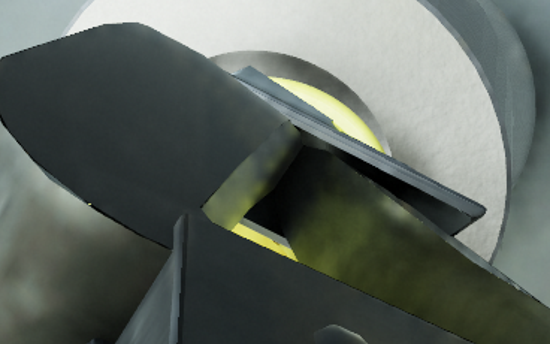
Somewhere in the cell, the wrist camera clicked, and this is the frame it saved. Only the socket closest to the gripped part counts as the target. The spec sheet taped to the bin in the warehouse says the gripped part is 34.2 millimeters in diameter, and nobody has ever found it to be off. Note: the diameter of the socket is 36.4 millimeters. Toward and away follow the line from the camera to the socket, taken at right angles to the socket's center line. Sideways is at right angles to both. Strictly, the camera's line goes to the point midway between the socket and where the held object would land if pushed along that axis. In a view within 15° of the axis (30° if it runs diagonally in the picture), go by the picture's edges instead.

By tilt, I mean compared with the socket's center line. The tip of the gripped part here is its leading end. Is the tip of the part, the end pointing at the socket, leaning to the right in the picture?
Yes

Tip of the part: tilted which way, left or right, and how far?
3° to the right

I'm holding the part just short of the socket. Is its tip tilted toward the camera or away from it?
Away from the camera.

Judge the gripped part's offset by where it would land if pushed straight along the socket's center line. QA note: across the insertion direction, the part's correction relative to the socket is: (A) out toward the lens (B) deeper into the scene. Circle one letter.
B

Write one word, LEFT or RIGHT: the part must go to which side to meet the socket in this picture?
LEFT
